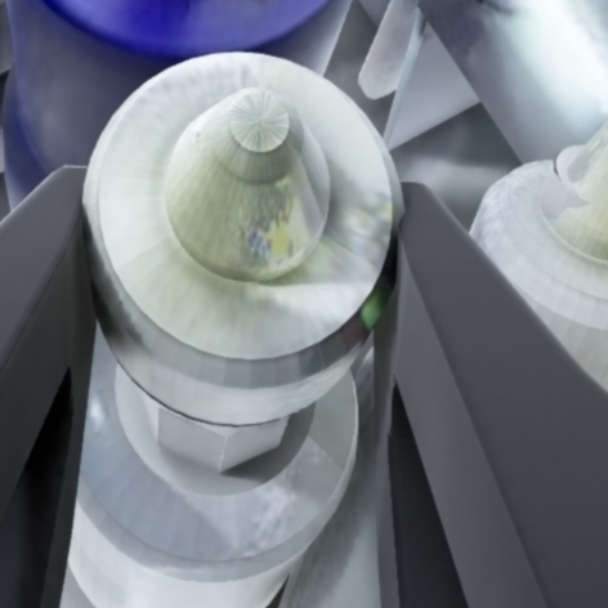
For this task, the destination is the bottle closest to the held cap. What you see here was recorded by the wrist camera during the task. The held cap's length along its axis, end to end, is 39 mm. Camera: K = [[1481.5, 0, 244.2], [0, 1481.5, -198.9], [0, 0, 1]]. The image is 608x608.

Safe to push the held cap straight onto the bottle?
Not yet. Tilt the held cap's top 3° toward the top of the picture, pivoting on its lower end. Move the held cap 1 mm right and 4 mm toward the top of the picture. Then push it straight on.

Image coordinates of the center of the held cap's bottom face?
(231, 276)

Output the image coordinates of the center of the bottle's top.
(225, 339)

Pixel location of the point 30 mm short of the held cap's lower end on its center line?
(242, 161)

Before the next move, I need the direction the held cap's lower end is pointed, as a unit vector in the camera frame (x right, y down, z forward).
[-0.03, 0.51, 0.86]

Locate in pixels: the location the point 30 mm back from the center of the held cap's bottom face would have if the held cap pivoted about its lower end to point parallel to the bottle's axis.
(254, 134)

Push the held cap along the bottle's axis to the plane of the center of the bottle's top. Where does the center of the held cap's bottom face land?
(214, 377)
